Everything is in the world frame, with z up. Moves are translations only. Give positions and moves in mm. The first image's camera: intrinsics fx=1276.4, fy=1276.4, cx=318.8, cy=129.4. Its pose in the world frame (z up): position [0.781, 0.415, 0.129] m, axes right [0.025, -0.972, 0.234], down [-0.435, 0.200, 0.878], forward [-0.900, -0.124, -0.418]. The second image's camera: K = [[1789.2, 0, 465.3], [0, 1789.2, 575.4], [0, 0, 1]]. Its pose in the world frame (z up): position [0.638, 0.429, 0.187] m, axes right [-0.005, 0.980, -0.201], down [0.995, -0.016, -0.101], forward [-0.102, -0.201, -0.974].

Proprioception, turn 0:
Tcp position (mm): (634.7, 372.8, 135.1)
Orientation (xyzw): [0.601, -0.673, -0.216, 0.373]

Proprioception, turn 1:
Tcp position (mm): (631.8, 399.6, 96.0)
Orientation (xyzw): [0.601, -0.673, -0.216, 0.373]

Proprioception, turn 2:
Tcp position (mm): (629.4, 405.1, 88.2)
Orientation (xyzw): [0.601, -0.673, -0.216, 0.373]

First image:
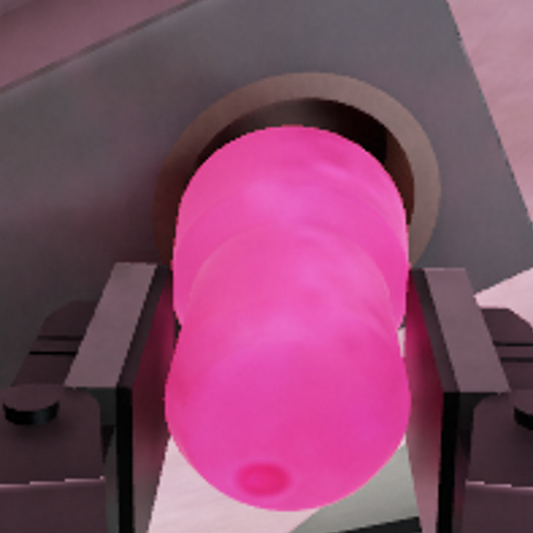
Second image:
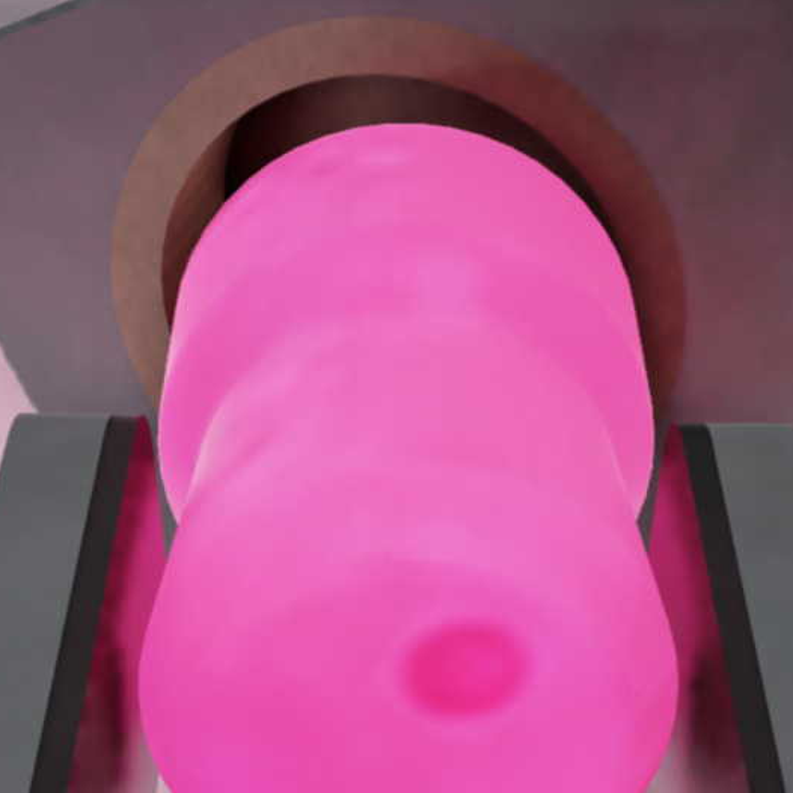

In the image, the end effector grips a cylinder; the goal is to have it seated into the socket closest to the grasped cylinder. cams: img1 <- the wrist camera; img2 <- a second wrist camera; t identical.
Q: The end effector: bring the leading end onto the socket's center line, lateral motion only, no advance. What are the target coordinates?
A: (629.3, 403.3, 88.2)

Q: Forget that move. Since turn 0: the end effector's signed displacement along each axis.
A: (-5.3, 32.3, -46.9)
